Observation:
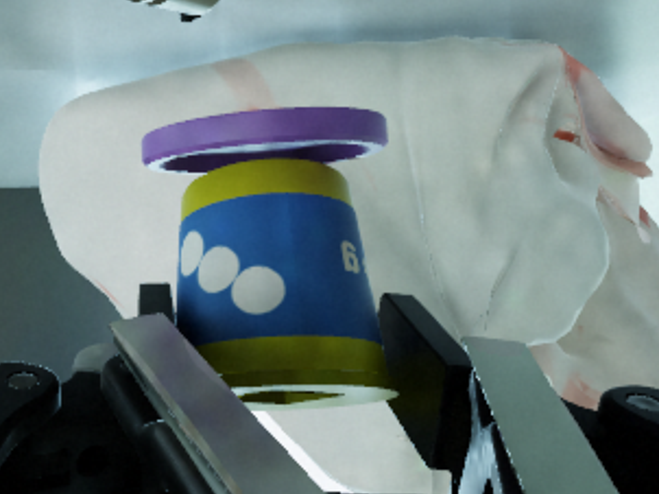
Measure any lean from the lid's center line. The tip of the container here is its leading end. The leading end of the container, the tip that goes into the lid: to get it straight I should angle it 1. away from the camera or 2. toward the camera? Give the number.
2
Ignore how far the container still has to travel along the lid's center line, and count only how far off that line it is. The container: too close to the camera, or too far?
Too far
